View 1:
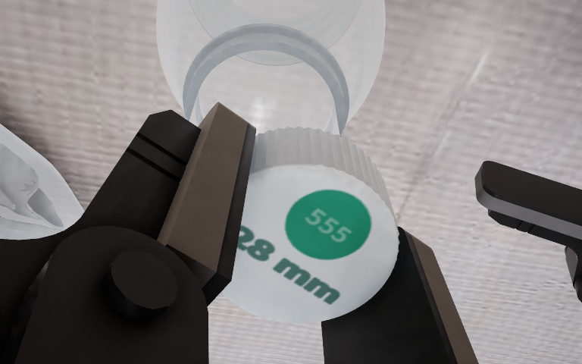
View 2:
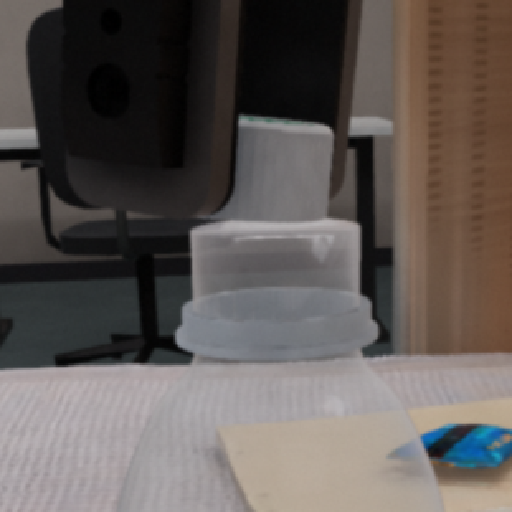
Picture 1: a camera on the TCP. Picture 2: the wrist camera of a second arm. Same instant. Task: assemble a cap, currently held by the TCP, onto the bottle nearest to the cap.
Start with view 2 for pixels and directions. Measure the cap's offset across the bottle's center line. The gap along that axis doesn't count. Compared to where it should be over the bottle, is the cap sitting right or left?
left

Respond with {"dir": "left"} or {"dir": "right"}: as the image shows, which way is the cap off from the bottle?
{"dir": "left"}

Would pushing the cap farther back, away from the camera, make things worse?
No

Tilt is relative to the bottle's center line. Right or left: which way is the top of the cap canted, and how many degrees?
Right, 7 degrees

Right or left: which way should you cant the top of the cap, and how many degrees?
Left, 7 degrees

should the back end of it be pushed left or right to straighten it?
left
